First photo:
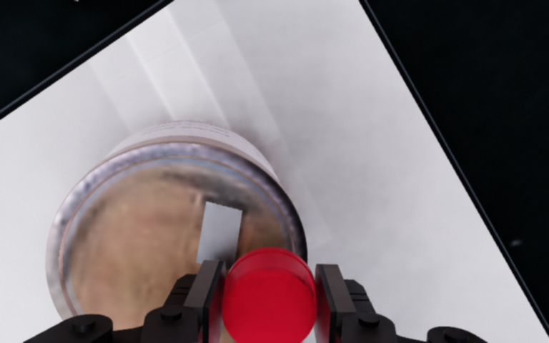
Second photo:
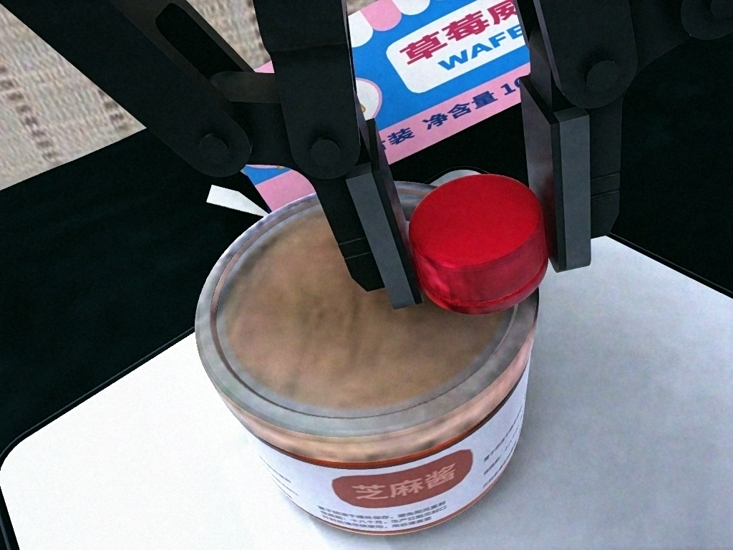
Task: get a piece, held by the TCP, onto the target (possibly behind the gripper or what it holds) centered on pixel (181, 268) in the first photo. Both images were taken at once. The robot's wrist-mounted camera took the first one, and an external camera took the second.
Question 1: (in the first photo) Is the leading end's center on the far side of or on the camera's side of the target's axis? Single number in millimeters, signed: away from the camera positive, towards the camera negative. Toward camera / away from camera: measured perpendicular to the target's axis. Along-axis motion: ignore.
7.6

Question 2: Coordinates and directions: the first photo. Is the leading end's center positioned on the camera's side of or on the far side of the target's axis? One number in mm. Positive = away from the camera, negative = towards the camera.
7.6

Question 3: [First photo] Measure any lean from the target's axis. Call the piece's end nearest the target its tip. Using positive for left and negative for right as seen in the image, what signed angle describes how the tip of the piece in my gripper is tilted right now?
-8°
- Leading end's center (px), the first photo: x=269, y=289
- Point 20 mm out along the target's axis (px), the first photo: x=177, y=298
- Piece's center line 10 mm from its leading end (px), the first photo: x=269, y=305
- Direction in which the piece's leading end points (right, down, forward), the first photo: [0.01, -0.25, 0.97]
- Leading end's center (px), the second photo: x=481, y=263
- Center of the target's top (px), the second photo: x=361, y=283
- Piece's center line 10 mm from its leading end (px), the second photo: x=475, y=232
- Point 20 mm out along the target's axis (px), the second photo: x=348, y=222
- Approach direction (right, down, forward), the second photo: [0.14, 0.70, 0.70]
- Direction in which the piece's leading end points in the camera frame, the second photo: [0.28, 0.67, 0.69]
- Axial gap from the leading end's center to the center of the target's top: 6.6 mm
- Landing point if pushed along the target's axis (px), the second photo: x=481, y=282
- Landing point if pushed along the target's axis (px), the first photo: x=267, y=280
